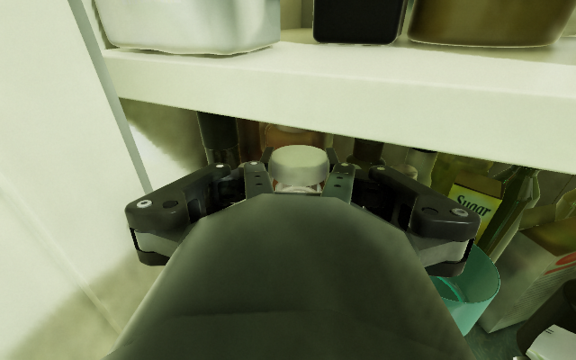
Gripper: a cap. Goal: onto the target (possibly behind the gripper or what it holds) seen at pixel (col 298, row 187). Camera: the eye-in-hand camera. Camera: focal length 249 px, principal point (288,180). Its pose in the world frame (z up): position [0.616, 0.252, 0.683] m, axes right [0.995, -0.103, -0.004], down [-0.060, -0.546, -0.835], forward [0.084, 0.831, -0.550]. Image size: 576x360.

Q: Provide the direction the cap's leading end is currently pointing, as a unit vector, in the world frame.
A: [-0.02, -0.08, -1.00]
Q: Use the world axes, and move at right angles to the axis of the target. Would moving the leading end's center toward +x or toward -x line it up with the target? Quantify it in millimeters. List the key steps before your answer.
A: Move to the right ≈ -0.2 mm, along [0.99, -0.15, 0.00]
Move further from the camera ≈ 0.2 mm, along [0.15, 0.99, 0.00]
x: -0.2 × 0.99 + 0.2 × 0.15 = -0.2 mm
Answer: -x, 0.2 mm
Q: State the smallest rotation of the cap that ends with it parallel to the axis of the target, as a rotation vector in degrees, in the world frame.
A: [4, -1, 0]
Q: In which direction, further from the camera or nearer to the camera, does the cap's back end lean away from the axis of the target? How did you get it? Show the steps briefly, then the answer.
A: If it were straight, the cap would be seen about 58° from end-on
It's seen about 63° from end-on
Its back end leans 63 - 58 = 5° further from the camera, so its leading end points nearer to the camera
Answer: further
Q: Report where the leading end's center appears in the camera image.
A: (299,172)
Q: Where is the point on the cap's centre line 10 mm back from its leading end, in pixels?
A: (299,159)
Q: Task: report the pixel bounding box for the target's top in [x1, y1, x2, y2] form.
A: [275, 175, 321, 201]
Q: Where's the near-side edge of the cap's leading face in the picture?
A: (298,186)
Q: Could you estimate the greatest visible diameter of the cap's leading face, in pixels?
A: 56 px
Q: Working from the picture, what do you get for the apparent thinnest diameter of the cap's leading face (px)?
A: 26 px
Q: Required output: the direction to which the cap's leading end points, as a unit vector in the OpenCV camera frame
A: [0.00, 0.88, 0.48]
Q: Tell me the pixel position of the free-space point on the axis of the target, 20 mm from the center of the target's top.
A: (298,164)
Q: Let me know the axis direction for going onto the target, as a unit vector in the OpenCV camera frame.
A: [0.00, 0.84, 0.55]
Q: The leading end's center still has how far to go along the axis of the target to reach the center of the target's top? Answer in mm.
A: 13.4 mm
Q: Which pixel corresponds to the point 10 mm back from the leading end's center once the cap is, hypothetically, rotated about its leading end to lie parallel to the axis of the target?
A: (299,160)
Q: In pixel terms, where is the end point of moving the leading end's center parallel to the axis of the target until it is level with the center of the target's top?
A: (298,187)
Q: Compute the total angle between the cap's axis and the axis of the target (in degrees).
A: 5°
